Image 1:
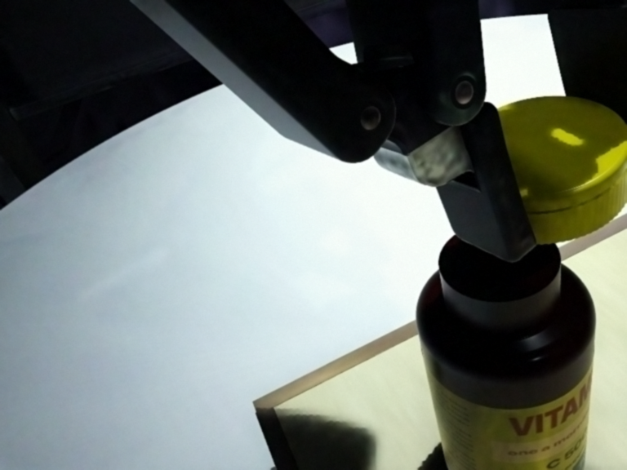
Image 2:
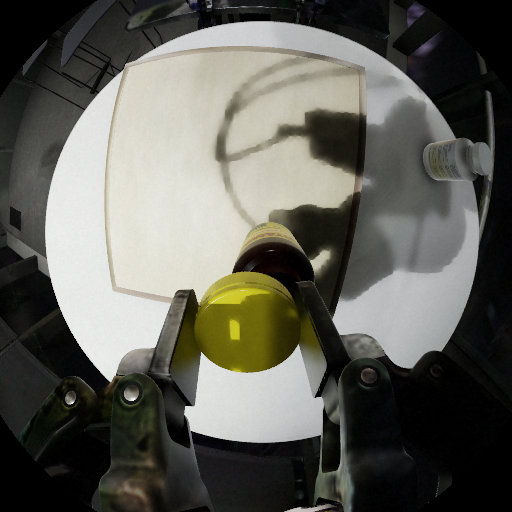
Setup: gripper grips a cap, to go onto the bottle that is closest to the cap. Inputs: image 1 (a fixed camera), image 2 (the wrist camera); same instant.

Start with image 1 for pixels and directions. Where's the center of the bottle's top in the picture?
(497, 258)
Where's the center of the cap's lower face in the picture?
(541, 187)
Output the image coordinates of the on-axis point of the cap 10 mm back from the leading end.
(538, 156)
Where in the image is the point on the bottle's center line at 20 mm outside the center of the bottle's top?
(493, 201)
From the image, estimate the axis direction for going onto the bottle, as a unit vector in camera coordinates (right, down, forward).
[0.25, 0.74, 0.62]
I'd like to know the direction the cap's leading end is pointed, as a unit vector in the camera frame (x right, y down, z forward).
[0.32, 0.69, 0.65]
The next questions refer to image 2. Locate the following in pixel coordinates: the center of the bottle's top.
(274, 301)
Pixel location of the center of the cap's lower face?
(247, 316)
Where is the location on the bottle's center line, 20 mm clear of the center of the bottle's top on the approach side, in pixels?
(276, 324)
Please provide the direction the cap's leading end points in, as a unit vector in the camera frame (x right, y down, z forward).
[-0.06, -0.27, 0.96]
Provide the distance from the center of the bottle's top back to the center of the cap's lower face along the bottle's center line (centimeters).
2.0 cm
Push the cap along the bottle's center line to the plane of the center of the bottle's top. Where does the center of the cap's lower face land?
(250, 294)
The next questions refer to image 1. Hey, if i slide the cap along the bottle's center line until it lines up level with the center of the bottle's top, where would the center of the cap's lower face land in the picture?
(541, 243)
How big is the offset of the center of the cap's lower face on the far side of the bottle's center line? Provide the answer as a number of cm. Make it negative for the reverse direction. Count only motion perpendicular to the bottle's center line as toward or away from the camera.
0.6
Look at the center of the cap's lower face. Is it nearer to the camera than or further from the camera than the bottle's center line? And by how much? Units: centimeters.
Further, 0.6 cm
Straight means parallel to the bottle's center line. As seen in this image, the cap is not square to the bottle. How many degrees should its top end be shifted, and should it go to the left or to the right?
3 degrees, to the right
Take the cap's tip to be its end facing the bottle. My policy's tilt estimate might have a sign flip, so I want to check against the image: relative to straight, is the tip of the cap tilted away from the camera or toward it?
The tip is tilted away from the camera.
